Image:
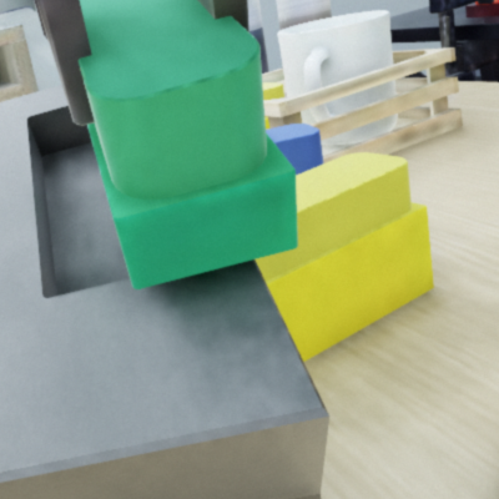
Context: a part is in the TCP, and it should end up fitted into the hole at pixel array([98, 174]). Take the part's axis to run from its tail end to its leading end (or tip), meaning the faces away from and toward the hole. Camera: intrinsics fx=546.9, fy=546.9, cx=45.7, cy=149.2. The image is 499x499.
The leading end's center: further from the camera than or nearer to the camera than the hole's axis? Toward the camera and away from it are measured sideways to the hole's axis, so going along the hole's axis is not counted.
Nearer

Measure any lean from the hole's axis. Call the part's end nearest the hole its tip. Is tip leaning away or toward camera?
toward

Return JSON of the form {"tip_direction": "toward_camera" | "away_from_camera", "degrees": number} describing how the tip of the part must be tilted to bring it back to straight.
{"tip_direction": "away_from_camera", "degrees": 6}

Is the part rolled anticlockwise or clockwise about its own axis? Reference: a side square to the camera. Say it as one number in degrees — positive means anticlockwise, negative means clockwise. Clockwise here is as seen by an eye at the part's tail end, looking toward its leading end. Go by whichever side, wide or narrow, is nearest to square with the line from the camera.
9

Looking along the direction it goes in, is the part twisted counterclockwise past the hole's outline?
Yes.
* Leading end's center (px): (170,171)
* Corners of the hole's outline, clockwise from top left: (26,117), (138,85), (206,260), (43,299)
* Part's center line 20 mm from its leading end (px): (156,98)
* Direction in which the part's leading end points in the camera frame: [0.27, 0.79, 0.54]
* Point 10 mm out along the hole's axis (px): (90,146)
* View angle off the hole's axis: 47°
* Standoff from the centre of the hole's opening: 5.6 mm
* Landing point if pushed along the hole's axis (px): (173,187)
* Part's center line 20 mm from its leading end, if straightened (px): (157,104)
